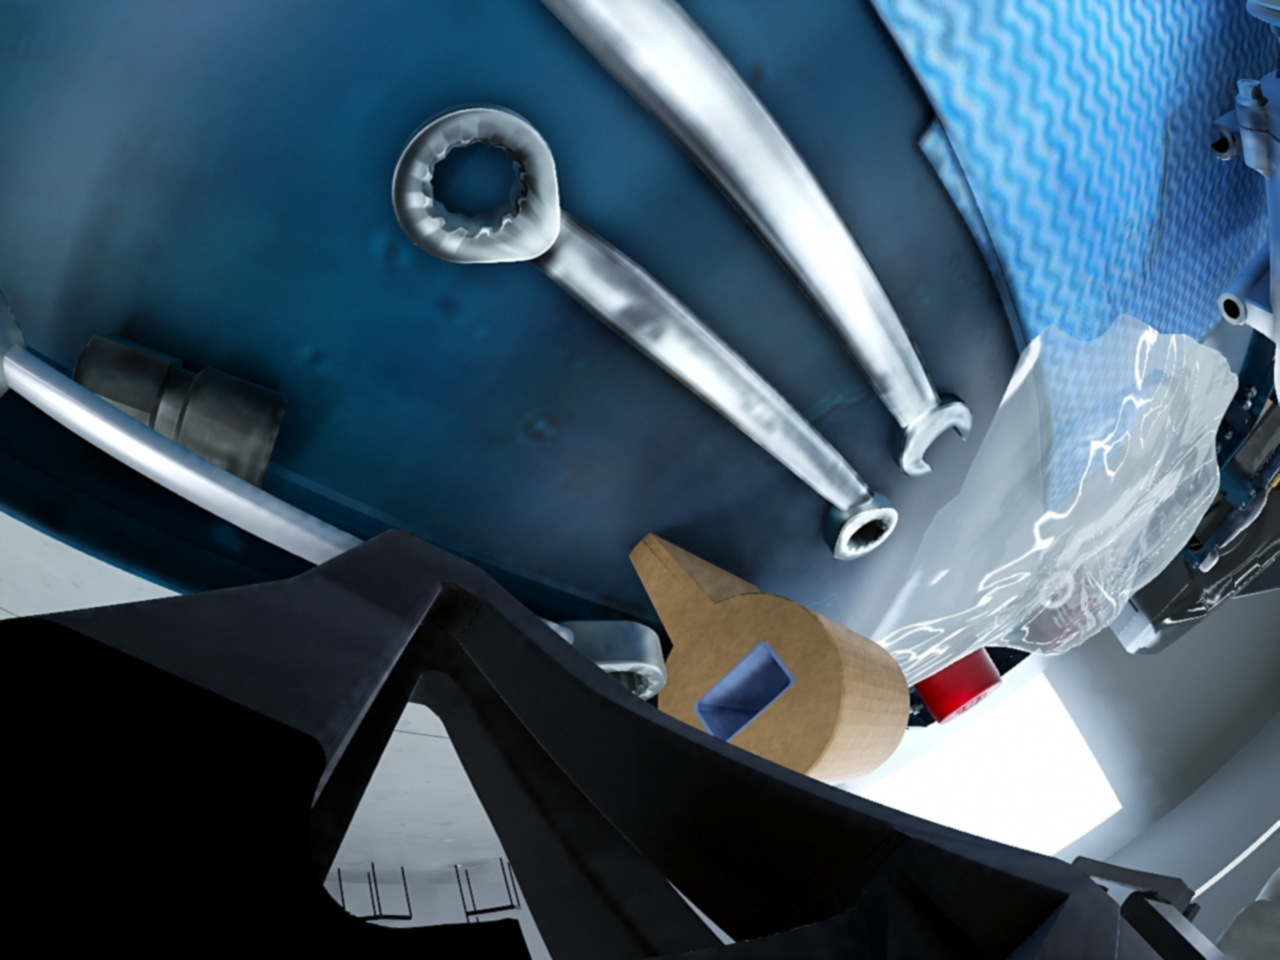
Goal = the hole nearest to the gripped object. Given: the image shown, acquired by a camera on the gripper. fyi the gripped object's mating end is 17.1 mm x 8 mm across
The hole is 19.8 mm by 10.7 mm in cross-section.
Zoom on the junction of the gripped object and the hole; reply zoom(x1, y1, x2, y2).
zoom(550, 480, 820, 750)
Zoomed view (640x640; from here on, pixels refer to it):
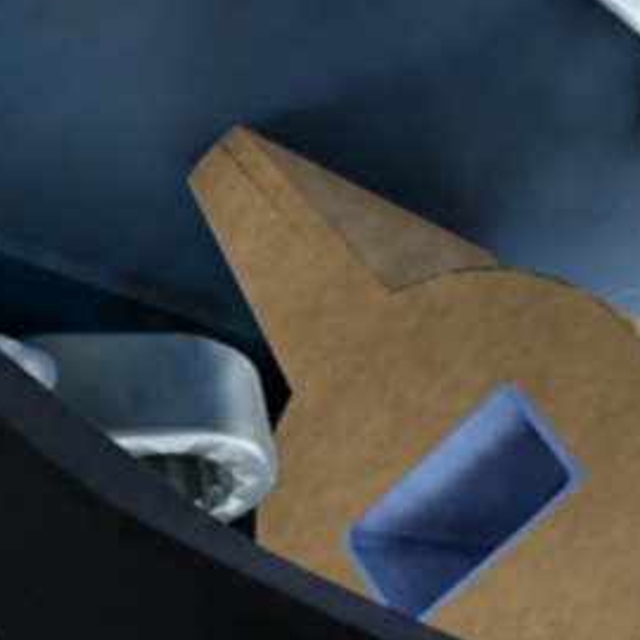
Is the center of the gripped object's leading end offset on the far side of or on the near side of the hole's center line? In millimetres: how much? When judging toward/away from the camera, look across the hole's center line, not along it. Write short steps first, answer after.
Leading end at (233, 470), hole at (454, 509)
Gap along the axis ≈ 24.1 mm
Pushed straight in, it lands at (408, 503)
Its miss has a component of 46.1 px to the far side
Scale that way ≈ 10.06 px/mm
Offset = 46.1 / 10.06 = 4.6 mm
Answer: Far side, 4.6 mm
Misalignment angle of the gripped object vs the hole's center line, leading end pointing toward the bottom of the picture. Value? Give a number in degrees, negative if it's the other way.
+4
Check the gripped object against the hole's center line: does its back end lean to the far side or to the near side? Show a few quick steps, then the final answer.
If it were straight, the gripped object would be seen about 40° from end-on
It's seen about 48° from end-on
Its back end leans 48 - 40 = 8° to the far side, so its leading end points to the near side
Answer: Far side
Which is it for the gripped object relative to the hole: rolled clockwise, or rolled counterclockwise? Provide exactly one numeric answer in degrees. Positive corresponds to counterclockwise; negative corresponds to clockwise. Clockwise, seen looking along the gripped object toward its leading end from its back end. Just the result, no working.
-14
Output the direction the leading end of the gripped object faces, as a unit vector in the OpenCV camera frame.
[0.72, 0.44, 0.54]
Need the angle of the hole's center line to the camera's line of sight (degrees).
30°
